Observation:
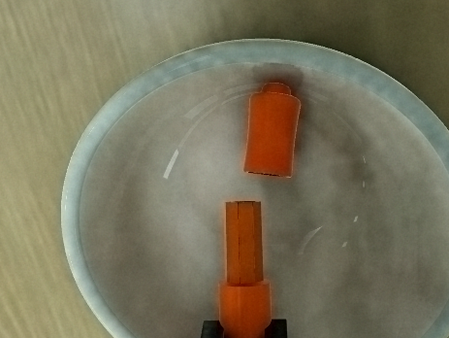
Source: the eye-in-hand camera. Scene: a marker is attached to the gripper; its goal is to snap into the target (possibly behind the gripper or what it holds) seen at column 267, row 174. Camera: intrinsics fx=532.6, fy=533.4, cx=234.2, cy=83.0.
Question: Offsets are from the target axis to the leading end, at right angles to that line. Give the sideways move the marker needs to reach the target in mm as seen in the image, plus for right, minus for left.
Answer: +7.9 mm
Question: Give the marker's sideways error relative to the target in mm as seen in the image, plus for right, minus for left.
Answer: -7.9 mm
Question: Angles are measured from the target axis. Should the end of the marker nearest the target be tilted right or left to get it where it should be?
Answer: right
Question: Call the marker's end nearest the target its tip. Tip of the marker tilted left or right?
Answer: Left
